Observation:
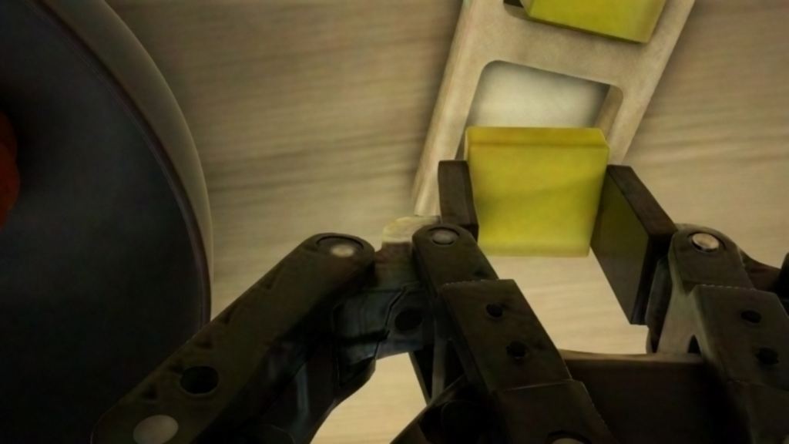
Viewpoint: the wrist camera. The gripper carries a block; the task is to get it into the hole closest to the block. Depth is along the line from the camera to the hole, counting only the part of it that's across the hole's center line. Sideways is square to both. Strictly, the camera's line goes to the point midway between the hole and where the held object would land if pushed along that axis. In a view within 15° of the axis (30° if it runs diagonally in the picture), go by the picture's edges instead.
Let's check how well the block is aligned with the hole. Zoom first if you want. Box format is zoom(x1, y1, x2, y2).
zoom(330, 0, 740, 410)
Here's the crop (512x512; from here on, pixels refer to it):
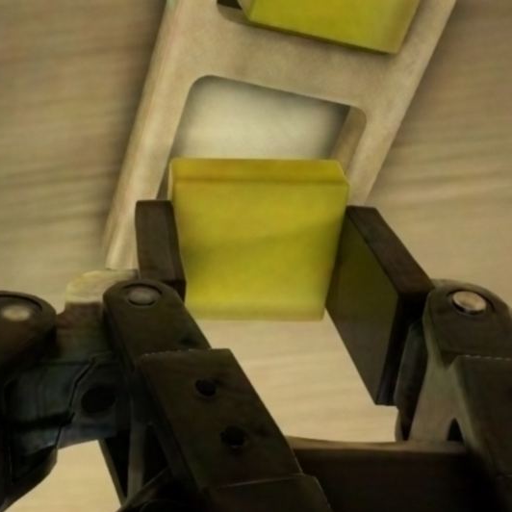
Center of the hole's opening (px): (254, 174)
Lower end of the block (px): (244, 227)
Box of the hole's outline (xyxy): [145, 71, 372, 264]
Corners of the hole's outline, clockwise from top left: (194, 71), (372, 110), (307, 264), (145, 232)
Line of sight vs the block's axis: 32 degrees
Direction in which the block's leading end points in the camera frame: [0.02, -0.56, 0.83]
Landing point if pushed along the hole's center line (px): (229, 184)
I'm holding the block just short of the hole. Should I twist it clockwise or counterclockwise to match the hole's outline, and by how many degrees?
Clockwise, 12 degrees.
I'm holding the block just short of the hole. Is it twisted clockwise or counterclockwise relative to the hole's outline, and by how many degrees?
Counterclockwise, 12 degrees.
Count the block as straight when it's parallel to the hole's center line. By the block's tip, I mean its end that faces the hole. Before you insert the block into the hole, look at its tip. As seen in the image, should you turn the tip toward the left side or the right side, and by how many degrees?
The left side, 2 degrees
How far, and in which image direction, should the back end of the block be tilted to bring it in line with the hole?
2° to the right
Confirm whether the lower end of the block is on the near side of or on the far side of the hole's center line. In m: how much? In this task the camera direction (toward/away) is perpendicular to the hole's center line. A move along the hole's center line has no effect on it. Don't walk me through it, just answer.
Far side, 0.0001 m
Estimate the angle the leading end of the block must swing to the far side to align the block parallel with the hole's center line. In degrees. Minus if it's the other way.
1
